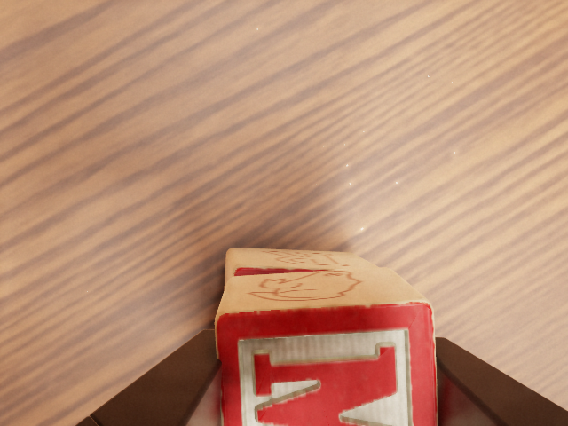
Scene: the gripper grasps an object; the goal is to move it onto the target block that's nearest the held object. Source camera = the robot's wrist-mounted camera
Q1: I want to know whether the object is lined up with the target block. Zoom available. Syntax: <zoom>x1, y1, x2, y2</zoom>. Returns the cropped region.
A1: <zoom>140, 96, 470, 426</zoom>
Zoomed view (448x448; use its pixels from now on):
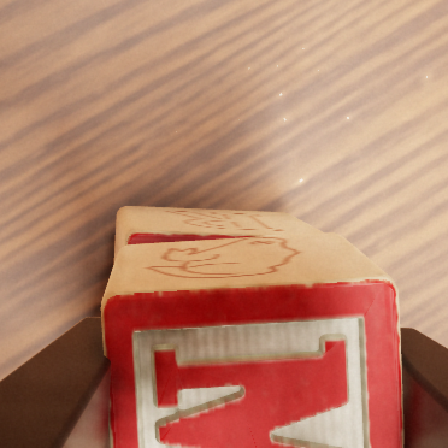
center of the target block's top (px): (229, 342)
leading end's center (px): (236, 349)
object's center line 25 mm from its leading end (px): (253, 415)
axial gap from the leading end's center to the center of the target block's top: 4.6 mm
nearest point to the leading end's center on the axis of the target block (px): (234, 351)
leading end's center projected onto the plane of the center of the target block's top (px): (230, 340)
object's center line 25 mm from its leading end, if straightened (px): (276, 412)
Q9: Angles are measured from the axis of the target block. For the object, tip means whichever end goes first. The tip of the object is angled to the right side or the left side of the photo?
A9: It is angled to the right side.
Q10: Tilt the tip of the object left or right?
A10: Left
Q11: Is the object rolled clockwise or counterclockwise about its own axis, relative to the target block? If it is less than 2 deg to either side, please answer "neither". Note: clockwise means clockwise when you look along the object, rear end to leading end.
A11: counterclockwise
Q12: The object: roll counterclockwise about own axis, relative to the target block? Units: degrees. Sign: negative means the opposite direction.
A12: +6.4
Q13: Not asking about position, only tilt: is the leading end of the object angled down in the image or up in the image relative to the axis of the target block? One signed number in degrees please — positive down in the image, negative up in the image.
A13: -0.5
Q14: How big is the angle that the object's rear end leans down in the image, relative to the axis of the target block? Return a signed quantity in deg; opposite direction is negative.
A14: +0.5
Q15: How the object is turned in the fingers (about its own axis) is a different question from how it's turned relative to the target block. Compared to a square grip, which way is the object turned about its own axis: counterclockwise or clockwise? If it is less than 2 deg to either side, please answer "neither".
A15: counterclockwise
